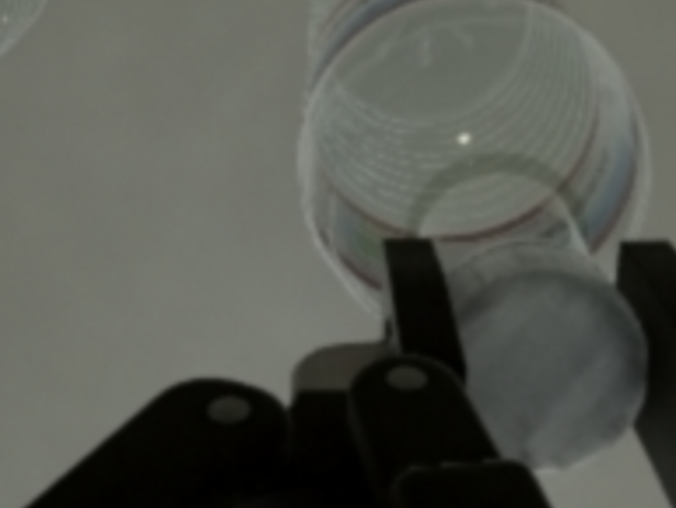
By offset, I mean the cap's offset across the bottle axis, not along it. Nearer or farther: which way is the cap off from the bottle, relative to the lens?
Farther
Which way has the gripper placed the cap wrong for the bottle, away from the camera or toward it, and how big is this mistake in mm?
Away from the camera, 3.2 mm.
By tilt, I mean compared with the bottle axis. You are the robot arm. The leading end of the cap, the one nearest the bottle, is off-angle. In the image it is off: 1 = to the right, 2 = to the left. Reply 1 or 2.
2
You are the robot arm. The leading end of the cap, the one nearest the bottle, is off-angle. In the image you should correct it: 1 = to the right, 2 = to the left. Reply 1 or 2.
1
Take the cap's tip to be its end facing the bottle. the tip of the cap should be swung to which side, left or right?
right
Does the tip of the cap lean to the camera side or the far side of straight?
It leans to the far side, by 8°.
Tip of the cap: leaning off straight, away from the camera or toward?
Away
